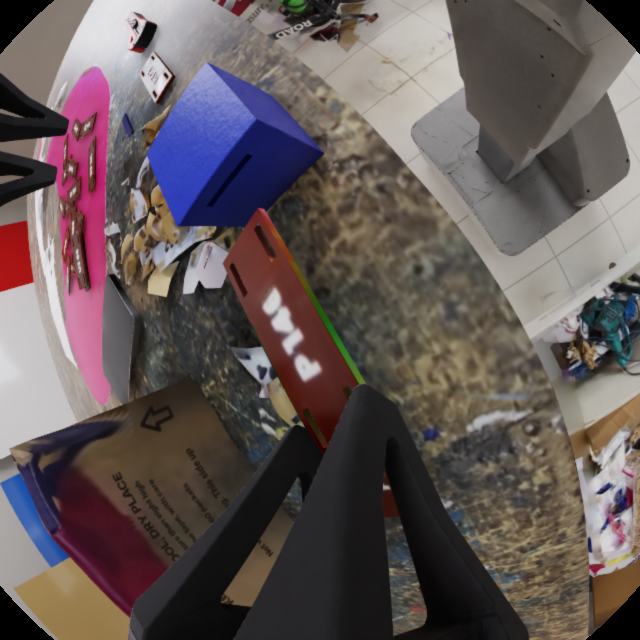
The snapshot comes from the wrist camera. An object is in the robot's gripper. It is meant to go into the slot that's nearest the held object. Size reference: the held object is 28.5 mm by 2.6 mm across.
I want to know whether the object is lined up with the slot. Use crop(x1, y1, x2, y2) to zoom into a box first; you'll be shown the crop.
crop(130, 110, 490, 470)
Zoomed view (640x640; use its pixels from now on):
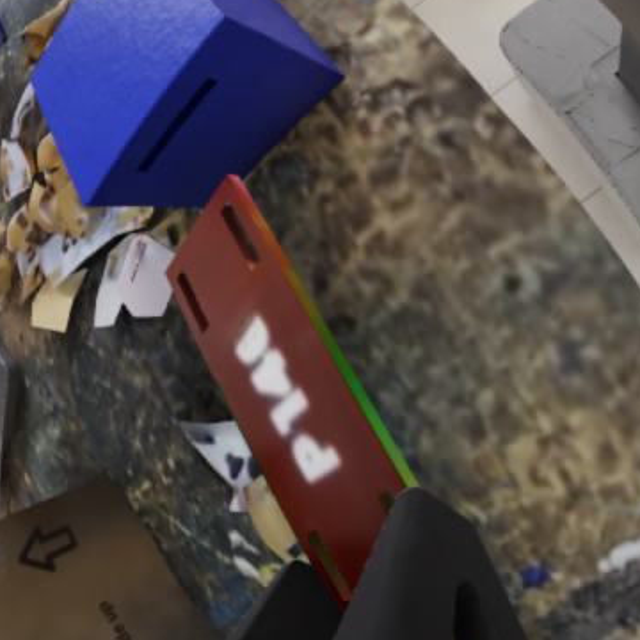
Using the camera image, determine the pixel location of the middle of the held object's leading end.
(198, 227)
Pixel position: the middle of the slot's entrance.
(174, 127)
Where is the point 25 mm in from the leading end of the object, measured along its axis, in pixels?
(249, 328)
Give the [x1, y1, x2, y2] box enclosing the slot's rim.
[135, 78, 218, 172]
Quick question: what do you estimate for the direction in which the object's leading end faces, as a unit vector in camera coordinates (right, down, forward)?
[-0.48, -0.84, 0.23]
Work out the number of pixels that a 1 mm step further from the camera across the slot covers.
2.6
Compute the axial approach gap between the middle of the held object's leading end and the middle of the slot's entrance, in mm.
26.5 mm
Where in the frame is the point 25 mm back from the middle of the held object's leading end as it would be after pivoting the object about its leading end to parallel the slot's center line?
(259, 330)
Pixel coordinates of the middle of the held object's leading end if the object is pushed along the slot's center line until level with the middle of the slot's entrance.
(146, 138)
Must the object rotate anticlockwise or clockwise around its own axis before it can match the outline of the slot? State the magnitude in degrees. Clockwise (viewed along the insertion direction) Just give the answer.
Clockwise, 7°
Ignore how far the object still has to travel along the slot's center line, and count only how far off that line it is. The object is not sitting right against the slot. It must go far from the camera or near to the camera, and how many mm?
Far from the camera, by 2.0 mm.
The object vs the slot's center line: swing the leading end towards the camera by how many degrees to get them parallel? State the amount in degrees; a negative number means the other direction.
9
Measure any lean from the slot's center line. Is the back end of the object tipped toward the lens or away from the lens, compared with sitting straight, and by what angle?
Toward the lens, 9°
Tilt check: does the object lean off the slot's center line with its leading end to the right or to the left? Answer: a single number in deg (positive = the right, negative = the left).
3
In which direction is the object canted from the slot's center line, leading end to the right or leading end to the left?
Right
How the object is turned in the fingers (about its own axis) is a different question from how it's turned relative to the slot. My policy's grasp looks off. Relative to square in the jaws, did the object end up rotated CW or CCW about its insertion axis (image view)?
CCW
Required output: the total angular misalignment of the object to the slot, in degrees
9°
